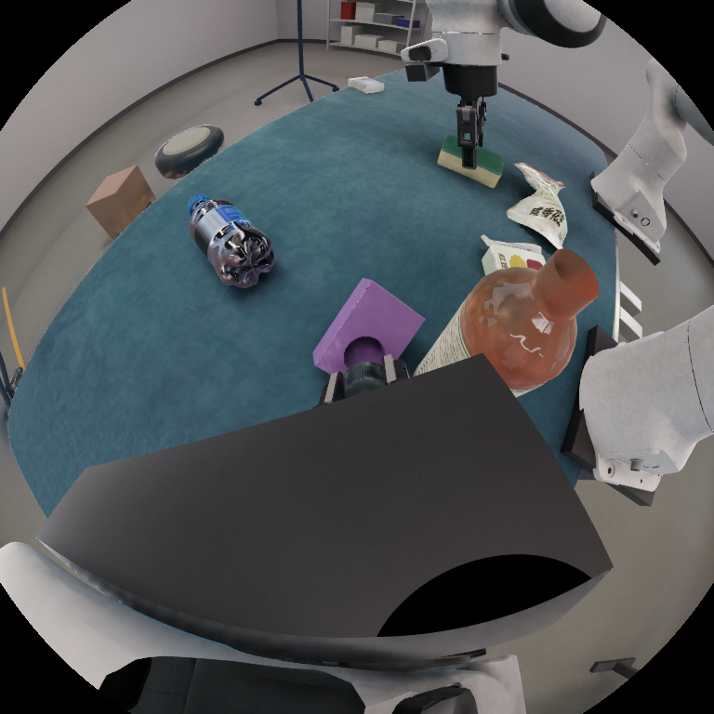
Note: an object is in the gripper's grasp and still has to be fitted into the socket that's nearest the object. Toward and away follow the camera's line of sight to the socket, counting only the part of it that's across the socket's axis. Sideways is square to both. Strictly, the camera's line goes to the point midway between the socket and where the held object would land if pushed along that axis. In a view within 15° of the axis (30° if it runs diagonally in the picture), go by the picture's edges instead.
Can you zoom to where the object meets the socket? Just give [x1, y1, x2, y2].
[290, 310, 410, 430]
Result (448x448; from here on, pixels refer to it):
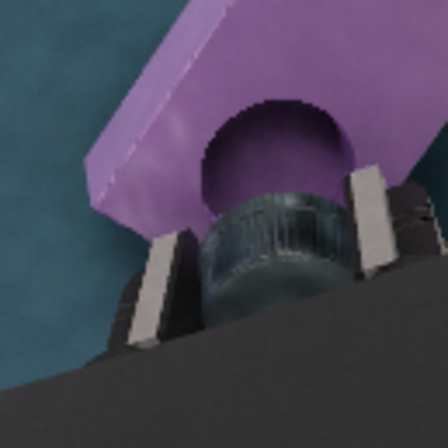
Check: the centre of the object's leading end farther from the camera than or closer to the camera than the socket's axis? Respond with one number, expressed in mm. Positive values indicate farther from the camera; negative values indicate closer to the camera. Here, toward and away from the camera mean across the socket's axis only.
5
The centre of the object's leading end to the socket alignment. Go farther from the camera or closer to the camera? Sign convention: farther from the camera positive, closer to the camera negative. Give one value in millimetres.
-5
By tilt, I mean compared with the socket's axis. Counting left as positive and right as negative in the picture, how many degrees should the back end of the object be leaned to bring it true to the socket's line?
-17°
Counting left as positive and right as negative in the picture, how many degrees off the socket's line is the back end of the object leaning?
17°
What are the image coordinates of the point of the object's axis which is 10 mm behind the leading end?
(288, 293)
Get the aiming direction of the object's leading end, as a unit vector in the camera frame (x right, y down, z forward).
[-0.05, -0.64, 0.77]
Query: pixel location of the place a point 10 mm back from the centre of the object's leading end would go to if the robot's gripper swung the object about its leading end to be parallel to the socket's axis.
(296, 276)
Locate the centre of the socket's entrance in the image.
(279, 176)
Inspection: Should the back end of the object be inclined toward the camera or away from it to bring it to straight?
The back end should be inclined 15° toward the camera.
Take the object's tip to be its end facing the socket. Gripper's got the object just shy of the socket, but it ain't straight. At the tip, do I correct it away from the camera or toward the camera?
Away
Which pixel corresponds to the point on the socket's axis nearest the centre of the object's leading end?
(303, 212)
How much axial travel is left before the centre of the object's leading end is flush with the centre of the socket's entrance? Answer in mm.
21 mm
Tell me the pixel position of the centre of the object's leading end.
(284, 254)
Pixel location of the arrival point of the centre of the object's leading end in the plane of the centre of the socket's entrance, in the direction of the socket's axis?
(262, 215)
